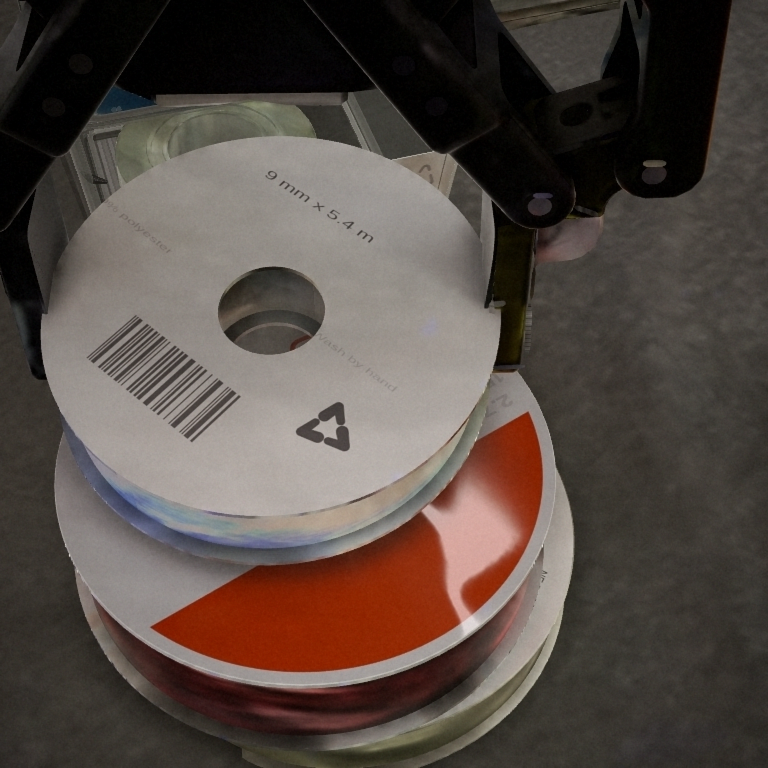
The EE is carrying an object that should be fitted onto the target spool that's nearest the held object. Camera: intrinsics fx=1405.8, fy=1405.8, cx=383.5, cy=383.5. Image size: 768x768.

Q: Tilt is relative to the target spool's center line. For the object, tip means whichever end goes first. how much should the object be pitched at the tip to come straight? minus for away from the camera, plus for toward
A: +8°
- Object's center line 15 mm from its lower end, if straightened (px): (272, 314)
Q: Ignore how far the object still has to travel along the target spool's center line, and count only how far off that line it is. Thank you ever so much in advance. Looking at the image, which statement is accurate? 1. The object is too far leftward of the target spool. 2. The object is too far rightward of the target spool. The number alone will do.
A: 1
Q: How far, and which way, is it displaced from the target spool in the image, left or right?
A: 5.5 mm left
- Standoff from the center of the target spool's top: 17.7 mm
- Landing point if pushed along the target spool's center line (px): (278, 424)
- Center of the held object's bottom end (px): (275, 368)
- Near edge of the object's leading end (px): (283, 565)
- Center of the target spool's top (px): (307, 458)
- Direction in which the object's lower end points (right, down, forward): [0.00, 0.53, 0.85]
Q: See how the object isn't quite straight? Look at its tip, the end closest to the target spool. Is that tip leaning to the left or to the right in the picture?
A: Right
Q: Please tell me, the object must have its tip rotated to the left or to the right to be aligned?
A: To the left.
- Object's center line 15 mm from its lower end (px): (269, 323)
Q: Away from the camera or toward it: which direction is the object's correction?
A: Toward the camera.
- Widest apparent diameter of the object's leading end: 431 px
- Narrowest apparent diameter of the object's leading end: 362 px
